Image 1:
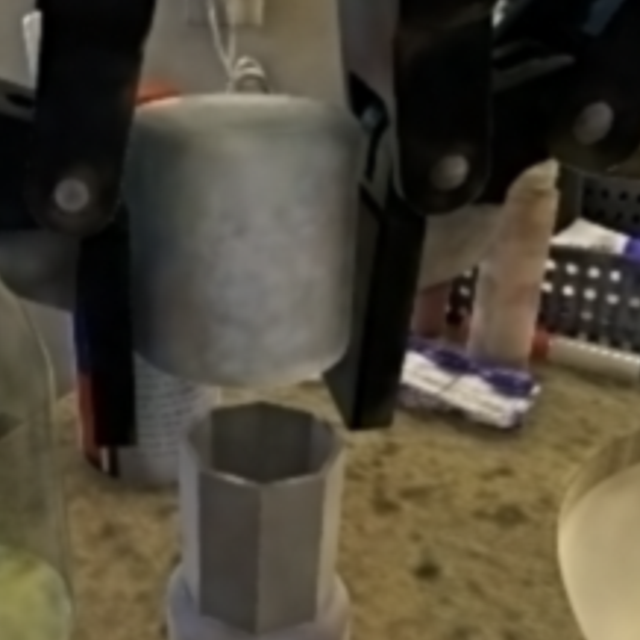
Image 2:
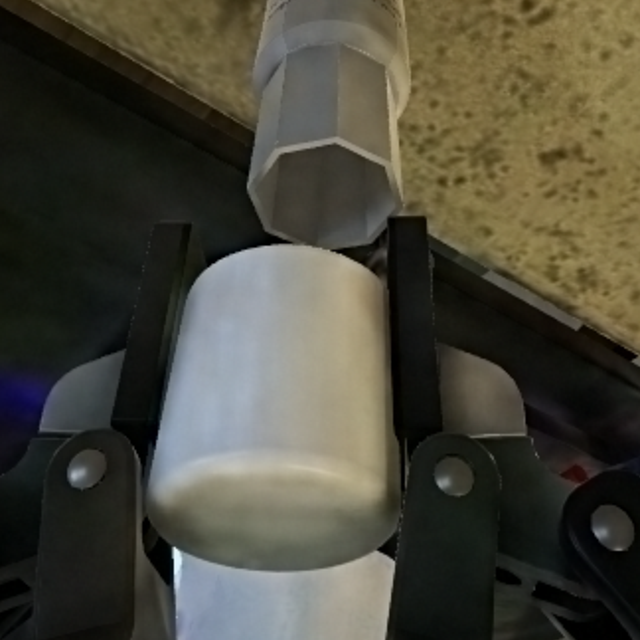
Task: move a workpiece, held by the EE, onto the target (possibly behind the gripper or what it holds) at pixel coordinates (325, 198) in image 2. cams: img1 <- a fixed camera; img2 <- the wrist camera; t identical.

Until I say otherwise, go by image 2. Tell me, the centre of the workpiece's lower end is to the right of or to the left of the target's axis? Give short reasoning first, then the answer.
Leading end at (291, 307), target at (325, 198)
Gap along the axis ≈ 22.2 mm
Pushed straight on, it lands at (299, 216)
Its miss has a component of 25.6 px to the left
Scale that way ≈ 5.19 px/mm
Offset = 25.6 / 5.19 = 4.9 mm
So: left

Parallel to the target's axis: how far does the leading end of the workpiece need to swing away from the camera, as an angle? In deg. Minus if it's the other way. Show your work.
Leading end at (291, 307)
30 mm back along its center line: (280, 479)
If it were straight, that would be at (278, 478)
The difference has a component of 1.5 px further from the camera
At about 3.56 px/mm, that's 1.5 / 3.56 = 0.4 mm
Its back end leans asin(0.4 / 30) = 1° that way, so its leading end points nearer to the camera
So: +1

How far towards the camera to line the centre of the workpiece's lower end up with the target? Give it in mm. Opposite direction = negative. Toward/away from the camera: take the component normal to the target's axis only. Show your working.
Image 2: leading end at (291, 307), target at (325, 198)
Image 1: leading end at (237, 341), target at (261, 439)
Let g be the gap along the axis, d the offset away from image 2's camera, and s the offset to the right in image 2
s ≈ -4.9 mm
In image 2 it looks 18.7 mm out along the axis: 0.68 g + 0.73 d + 0.02 s = 18.7
In image 1 it looks 15.6 mm out along the axis: 0.84 g - 0.54 d + 0.05 s = 15.6
Solving: g = 22.2 mm, d = 5.1 mm
So: +5.1

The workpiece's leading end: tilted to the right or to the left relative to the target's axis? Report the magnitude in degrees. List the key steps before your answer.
Leading end at (291, 307)
30 mm back along its center line: (280, 479)
If it were straight, that would be at (278, 478)
The difference has a component of 2.6 px to the right
At about 7.14 px/mm, that's 2.6 / 7.14 = 0.4 mm
Its back end leans asin(0.4 / 30) = 1° that way, so its leading end points to the left
So: left, 1°
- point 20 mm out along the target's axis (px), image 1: (264, 339)
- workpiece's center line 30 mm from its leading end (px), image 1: (242, 157)
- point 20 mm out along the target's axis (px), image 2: (322, 279)
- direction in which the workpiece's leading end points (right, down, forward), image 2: [0.01, -0.64, 0.77]
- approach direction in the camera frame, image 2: [0.03, -0.62, 0.78]
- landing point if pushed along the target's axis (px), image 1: (235, 455)
